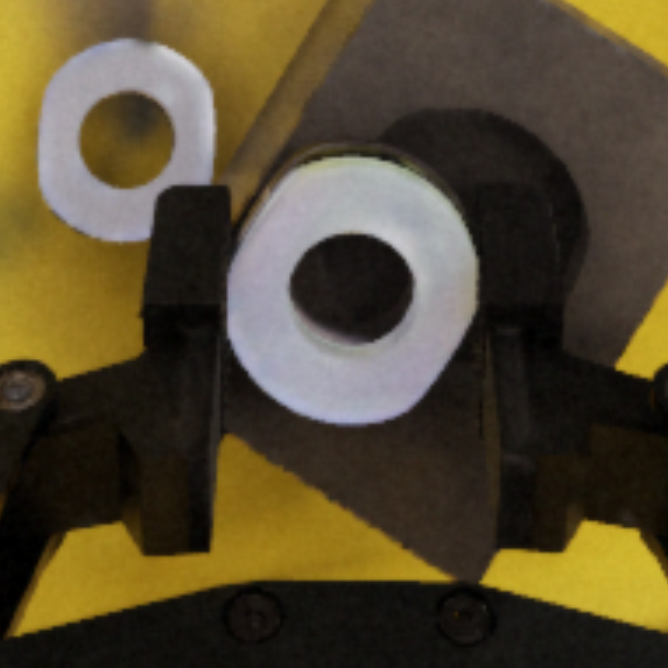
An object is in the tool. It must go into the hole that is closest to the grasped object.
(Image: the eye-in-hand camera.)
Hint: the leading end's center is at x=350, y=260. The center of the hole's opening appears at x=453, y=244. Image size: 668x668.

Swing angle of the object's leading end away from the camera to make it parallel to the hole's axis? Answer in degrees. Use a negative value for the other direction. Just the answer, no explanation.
3.1

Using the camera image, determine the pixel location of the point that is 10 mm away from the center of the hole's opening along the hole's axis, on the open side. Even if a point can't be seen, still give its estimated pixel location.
x=460, y=273

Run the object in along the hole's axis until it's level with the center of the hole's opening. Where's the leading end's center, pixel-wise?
x=350, y=250

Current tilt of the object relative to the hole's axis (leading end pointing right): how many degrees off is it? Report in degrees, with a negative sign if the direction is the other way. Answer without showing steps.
-0.1
